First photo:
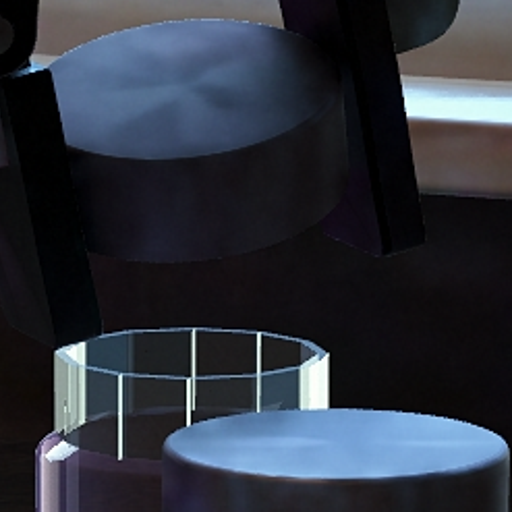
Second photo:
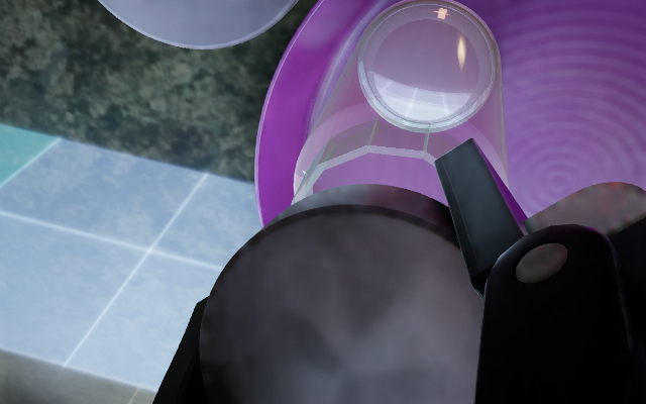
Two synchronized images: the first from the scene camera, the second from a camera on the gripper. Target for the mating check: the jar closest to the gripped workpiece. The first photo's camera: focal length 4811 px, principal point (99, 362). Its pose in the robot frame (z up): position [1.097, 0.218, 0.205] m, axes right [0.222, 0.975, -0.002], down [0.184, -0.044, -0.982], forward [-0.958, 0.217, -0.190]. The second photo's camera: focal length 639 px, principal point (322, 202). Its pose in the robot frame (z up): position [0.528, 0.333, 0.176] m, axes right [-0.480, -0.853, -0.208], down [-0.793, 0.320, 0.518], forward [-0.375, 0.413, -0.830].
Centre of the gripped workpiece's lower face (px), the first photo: (191, 186)
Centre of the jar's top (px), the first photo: (191, 352)
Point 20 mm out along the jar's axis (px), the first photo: (191, 207)
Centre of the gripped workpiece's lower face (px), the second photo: (370, 324)
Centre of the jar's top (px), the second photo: (388, 237)
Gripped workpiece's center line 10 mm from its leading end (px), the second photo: (361, 353)
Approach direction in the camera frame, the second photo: [0.21, -0.52, 0.83]
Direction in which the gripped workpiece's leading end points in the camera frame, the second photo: [0.20, -0.21, 0.96]
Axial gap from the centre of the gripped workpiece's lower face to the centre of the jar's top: 22.8 mm
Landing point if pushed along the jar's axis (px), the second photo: (389, 238)
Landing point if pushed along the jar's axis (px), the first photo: (191, 352)
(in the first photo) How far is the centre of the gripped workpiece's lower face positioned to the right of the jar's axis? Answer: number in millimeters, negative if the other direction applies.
-0.1
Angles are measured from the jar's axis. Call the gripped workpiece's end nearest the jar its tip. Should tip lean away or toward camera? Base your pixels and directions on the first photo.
toward
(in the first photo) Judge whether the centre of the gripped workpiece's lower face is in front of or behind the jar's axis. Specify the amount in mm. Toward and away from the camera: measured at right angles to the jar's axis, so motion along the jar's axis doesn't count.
0.2 mm behind
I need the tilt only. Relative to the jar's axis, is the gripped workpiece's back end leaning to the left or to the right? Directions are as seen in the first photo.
Left
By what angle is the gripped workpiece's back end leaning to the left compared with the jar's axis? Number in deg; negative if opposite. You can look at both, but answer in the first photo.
5
